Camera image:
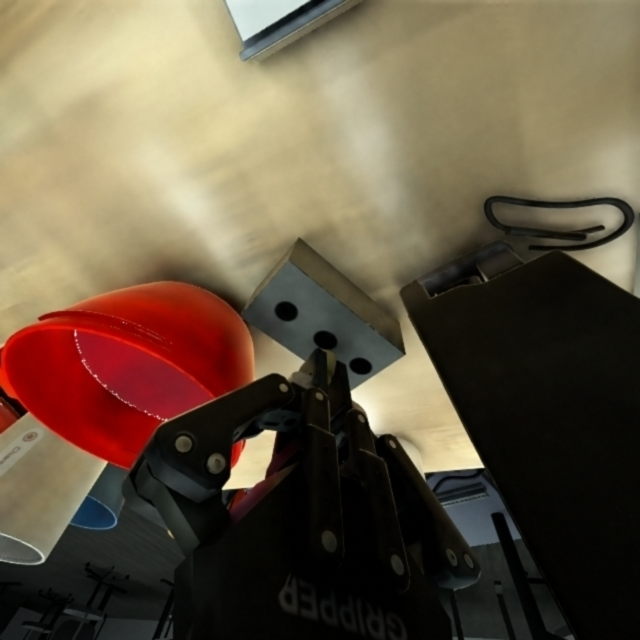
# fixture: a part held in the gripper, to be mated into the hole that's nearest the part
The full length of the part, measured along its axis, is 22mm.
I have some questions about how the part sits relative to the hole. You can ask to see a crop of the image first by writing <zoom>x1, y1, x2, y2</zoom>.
<zoom>280, 320, 380, 420</zoom>
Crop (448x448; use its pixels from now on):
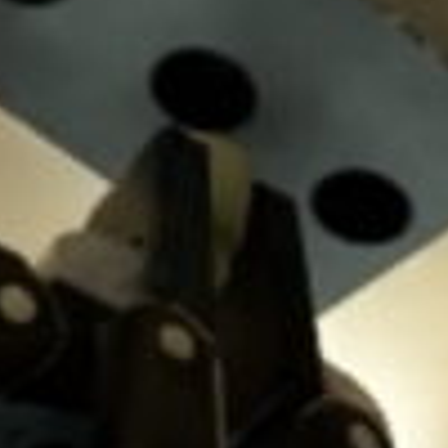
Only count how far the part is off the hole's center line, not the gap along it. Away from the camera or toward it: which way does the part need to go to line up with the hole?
toward
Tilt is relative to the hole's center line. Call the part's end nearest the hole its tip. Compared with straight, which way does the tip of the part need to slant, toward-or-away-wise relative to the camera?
Away from the camera
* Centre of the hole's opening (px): (203, 91)
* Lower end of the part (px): (209, 160)
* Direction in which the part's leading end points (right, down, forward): [0.19, -0.67, 0.72]
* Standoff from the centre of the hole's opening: 0.0062 m
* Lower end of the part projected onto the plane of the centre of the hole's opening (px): (213, 131)
